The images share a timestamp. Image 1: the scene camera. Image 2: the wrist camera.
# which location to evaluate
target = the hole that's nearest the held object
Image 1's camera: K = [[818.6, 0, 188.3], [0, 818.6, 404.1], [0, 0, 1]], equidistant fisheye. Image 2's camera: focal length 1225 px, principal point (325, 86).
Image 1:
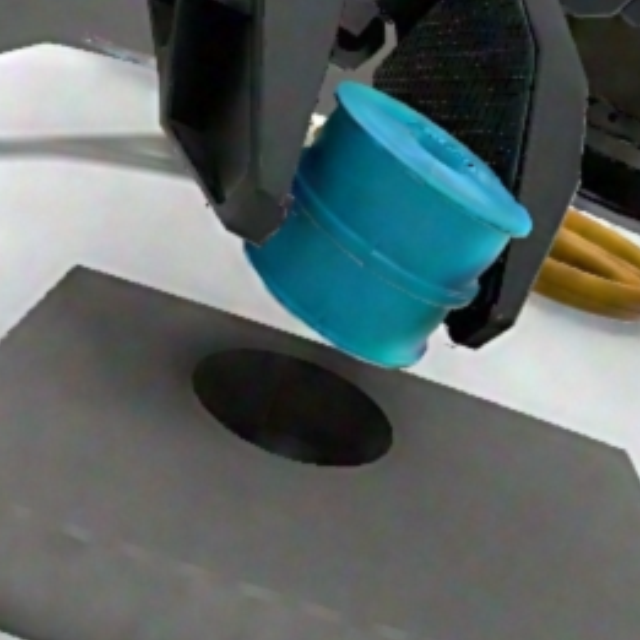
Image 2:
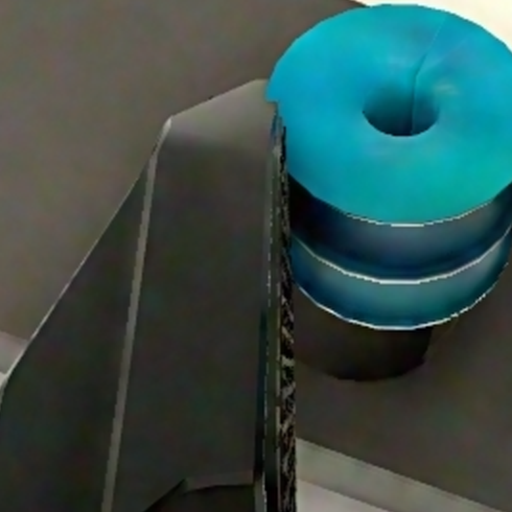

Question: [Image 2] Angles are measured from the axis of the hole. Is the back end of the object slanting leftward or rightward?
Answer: It slants leftward.
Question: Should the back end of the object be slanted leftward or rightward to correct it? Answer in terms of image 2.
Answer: It should be slanted rightward.
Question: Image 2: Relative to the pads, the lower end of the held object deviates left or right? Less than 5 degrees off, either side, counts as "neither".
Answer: neither
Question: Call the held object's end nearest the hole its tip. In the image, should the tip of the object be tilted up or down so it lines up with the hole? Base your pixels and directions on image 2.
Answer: up
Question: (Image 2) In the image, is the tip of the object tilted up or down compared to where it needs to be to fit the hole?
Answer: down
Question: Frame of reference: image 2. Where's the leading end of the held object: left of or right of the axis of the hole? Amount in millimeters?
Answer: 0.0 mm
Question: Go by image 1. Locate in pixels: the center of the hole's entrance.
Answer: (294, 402)
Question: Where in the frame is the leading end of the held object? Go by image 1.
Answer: (336, 288)
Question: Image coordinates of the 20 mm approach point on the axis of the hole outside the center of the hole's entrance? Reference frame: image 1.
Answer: (361, 218)
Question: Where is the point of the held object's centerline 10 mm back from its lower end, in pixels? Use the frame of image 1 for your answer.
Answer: (397, 207)
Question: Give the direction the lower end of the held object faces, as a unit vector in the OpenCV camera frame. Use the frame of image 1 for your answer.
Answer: [-0.47, 0.66, 0.59]
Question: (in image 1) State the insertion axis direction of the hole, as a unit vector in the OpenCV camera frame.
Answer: [-0.25, 0.83, 0.50]
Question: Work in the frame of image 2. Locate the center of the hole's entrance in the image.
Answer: (356, 269)
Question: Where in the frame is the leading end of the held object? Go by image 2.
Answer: (392, 221)
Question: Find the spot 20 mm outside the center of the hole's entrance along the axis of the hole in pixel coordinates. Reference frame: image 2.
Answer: (416, 188)
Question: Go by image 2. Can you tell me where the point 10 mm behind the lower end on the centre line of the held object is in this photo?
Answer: (397, 153)
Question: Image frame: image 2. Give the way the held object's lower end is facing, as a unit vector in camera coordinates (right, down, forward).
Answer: [0.00, 0.62, 0.78]
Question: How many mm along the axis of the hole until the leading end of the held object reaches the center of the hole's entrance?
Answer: 12.8 mm
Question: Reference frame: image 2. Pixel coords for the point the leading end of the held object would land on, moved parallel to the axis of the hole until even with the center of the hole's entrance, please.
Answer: (357, 269)
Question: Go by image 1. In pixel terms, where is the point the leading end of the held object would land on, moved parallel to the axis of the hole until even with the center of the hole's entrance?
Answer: (294, 402)
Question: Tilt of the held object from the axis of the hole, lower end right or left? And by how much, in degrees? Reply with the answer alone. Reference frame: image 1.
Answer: 16 degrees left
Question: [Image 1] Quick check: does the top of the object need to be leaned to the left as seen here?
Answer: Yes.
